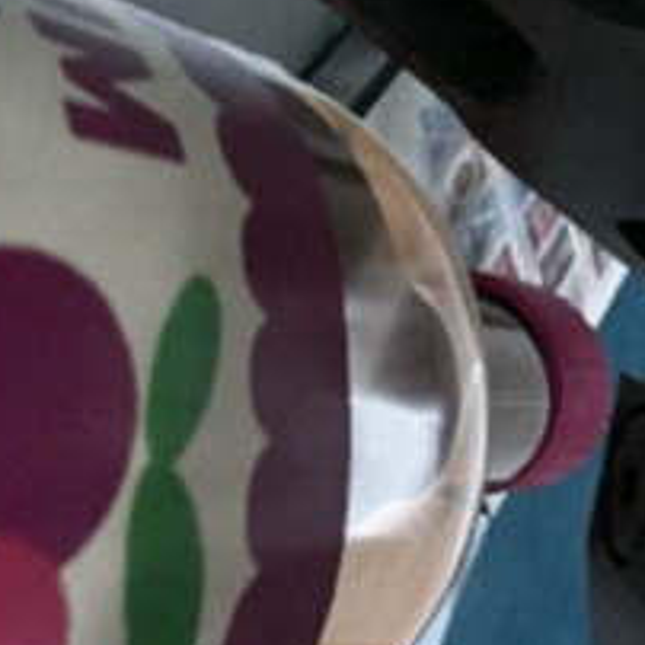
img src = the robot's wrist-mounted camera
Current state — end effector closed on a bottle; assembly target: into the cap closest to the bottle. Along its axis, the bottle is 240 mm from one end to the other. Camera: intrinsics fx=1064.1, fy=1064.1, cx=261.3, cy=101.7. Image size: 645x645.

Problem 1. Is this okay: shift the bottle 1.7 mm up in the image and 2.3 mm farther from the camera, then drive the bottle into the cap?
Not yet. Tilt the bottle's back end 2.4° farther from the camera, pivoting on its leading end. Then make that move, and guide it straight in.

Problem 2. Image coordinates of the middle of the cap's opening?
(457, 378)

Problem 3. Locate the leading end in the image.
(459, 391)

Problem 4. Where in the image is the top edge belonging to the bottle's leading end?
(455, 296)

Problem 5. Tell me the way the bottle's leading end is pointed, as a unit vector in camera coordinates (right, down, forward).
[0.59, 0.21, 0.78]

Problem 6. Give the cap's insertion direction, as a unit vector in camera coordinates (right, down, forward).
[0.62, 0.20, 0.76]

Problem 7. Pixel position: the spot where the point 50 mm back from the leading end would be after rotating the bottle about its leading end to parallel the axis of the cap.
(218, 393)

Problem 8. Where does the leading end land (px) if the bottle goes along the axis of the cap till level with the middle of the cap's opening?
(473, 391)
